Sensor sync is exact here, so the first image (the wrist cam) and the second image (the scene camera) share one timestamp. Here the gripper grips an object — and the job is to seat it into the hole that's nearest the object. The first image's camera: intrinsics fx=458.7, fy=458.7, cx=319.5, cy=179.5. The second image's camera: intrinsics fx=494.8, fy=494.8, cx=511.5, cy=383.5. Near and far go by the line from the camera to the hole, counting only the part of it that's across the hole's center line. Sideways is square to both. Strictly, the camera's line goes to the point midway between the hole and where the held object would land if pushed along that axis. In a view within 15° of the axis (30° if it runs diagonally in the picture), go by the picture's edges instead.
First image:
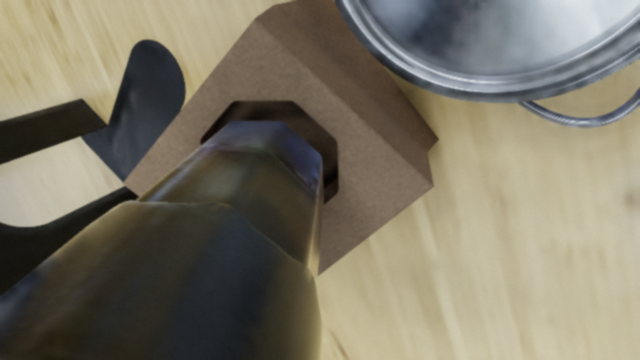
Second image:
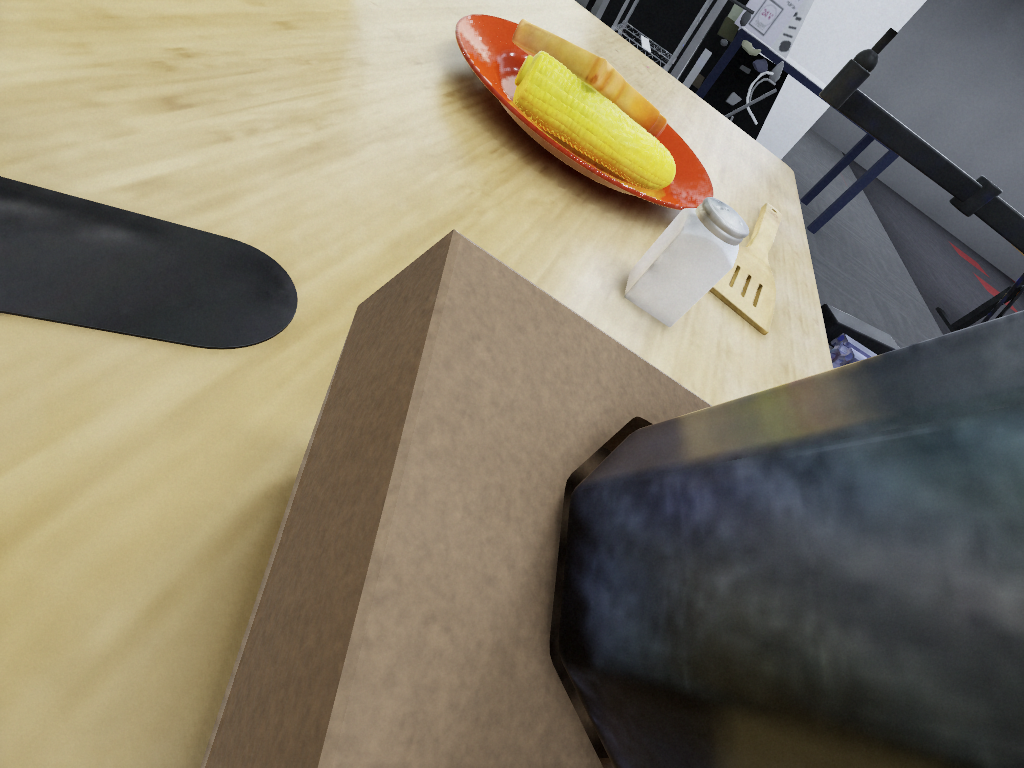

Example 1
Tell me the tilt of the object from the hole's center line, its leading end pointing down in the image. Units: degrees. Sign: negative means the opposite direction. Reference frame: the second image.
1

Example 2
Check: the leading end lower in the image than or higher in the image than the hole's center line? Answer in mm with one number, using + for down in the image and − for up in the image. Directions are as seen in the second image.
0.5

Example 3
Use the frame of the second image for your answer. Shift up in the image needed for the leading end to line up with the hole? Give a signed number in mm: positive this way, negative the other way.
0.5

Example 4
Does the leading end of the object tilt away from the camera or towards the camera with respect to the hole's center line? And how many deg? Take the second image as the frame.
Towards, 1 degree

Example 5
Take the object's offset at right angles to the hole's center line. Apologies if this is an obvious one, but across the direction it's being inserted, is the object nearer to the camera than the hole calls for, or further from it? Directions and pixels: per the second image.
nearer

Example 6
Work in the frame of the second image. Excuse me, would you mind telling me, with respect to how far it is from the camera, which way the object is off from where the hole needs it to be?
Too near the camera
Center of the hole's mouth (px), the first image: [270, 166]
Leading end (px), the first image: [263, 176]
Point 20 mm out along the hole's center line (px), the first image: [258, 189]
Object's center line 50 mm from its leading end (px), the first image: [228, 245]
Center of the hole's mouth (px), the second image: [671, 590]
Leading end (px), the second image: [663, 593]
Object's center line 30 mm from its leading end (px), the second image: [877, 606]
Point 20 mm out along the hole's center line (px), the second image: [792, 599]
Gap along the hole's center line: 1.6 mm
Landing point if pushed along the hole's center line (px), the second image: [655, 592]
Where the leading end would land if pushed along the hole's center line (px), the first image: [264, 174]

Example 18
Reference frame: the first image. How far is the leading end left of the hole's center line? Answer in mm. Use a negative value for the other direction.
0.4

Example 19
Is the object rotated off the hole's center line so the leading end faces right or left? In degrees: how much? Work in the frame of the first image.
Right, 1 degree
